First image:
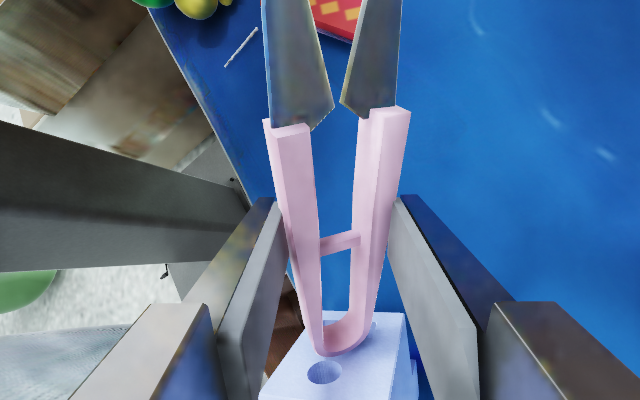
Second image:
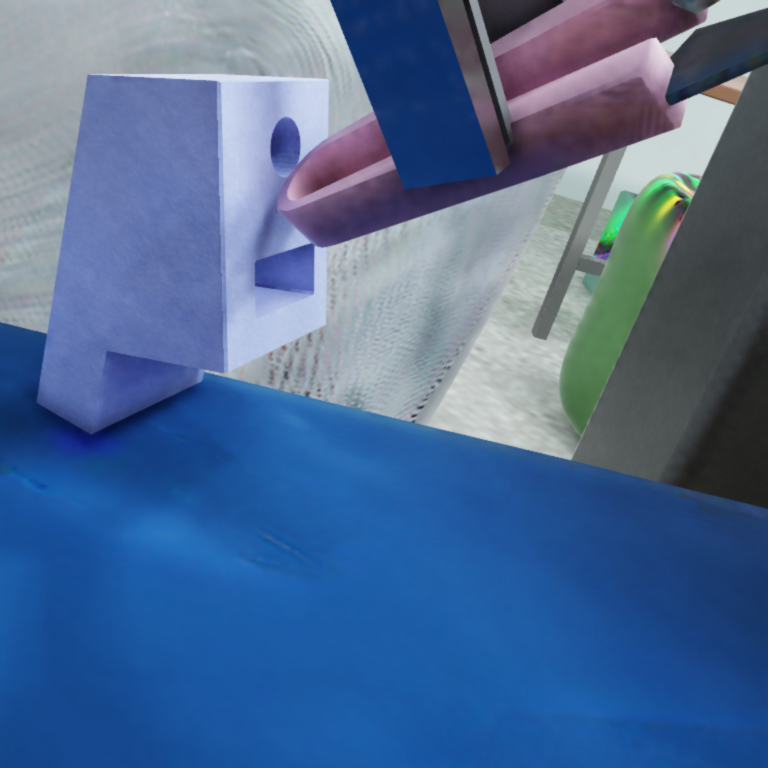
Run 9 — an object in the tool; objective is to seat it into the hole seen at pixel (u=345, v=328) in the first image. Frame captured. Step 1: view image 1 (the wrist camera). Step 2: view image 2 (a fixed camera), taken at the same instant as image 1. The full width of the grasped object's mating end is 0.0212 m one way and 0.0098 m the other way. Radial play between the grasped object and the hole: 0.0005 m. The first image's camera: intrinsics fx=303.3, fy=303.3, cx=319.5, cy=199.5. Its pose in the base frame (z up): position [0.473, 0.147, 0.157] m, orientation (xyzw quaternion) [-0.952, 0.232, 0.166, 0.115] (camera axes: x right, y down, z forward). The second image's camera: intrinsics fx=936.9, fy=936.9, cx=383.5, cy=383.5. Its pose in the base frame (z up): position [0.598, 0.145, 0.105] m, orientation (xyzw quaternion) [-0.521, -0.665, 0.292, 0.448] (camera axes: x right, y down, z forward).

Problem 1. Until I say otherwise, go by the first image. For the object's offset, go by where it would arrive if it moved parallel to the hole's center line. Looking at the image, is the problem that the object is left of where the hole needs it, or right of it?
It's left of it.

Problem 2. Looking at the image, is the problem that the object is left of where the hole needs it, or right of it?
It's left of it.

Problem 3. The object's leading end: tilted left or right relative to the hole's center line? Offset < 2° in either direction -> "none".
left

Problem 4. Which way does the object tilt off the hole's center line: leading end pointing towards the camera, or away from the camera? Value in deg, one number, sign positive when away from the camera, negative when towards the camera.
28

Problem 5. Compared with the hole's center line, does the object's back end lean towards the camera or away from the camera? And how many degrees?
28° towards

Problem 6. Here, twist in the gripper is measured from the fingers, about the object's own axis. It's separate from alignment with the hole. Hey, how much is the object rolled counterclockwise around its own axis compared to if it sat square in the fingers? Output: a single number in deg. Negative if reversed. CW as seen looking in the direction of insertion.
22

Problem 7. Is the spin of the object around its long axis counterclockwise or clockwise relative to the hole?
counterclockwise

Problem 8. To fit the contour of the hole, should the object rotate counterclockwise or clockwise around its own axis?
clockwise

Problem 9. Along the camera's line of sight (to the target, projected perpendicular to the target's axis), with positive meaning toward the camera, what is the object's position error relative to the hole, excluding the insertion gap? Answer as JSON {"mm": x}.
{"mm": 14.2}

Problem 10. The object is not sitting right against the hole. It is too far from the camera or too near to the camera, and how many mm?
Too near to the camera, by 14.2 mm.

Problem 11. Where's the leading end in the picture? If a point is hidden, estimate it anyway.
x=337, y=341

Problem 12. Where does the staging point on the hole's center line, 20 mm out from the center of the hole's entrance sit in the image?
x=338, y=278

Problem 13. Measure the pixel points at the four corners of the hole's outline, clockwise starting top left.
x=323, y=319, x=377, y=322, x=371, y=338, x=313, y=334

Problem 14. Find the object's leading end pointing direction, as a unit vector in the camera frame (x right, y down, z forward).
[0.03, 0.83, 0.56]

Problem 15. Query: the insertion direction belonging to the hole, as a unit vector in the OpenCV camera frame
[0.15, 0.98, 0.10]

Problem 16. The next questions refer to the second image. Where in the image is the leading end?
x=299, y=205

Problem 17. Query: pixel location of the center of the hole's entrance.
x=286, y=278

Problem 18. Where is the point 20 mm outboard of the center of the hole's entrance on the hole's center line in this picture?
x=380, y=292

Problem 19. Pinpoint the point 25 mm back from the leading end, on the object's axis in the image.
x=395, y=160

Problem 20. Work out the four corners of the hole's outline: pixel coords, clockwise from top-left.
x=254, y=261, x=314, y=241, x=314, y=294, x=255, y=319

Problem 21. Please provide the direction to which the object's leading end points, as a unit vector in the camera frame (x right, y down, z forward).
[-0.70, 0.16, 0.70]

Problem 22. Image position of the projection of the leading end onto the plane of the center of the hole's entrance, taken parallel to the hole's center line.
x=281, y=203

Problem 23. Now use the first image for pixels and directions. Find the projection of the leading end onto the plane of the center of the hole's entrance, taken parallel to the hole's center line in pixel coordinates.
x=338, y=352
